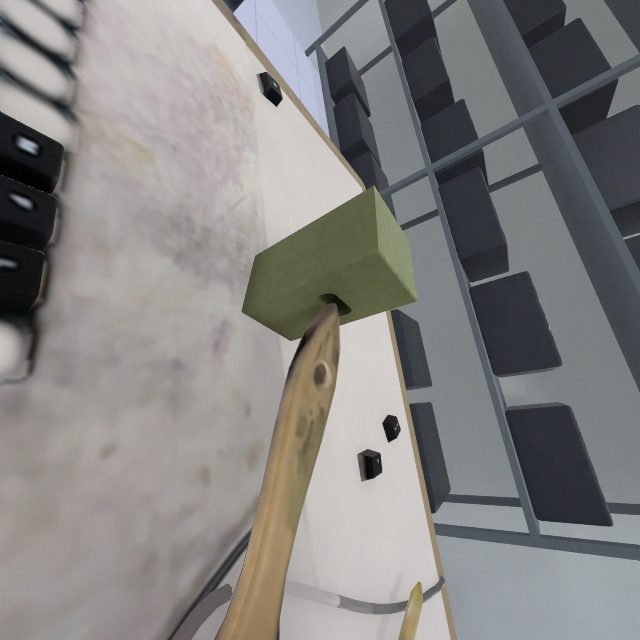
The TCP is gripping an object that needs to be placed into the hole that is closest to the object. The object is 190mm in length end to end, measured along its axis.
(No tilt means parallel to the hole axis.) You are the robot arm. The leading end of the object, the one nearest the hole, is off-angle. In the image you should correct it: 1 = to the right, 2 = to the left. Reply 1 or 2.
2

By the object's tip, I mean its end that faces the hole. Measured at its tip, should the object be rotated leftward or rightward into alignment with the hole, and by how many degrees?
Leftward, 9°

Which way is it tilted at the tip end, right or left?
right

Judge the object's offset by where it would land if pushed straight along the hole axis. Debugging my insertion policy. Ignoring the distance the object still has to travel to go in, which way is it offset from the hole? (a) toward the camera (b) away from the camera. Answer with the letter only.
a

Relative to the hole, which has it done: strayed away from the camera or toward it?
toward
